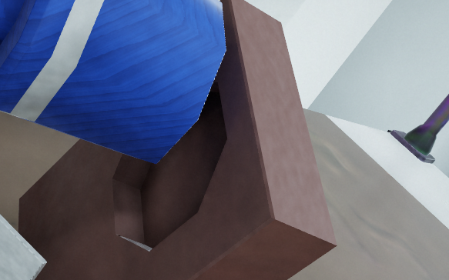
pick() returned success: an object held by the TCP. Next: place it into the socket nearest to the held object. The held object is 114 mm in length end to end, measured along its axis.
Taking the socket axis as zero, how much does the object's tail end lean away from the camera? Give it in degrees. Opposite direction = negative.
7
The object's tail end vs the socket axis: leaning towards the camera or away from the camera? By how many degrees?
7° away
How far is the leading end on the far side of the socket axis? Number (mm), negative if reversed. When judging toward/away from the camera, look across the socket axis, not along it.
-1.1
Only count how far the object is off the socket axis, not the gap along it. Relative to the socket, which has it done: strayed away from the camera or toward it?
toward
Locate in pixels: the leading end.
[175, 81]
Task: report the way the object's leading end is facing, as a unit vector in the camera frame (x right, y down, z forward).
[0.81, 0.36, 0.45]
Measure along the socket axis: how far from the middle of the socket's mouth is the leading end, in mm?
10.4 mm
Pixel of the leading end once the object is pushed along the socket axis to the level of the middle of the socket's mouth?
[198, 93]
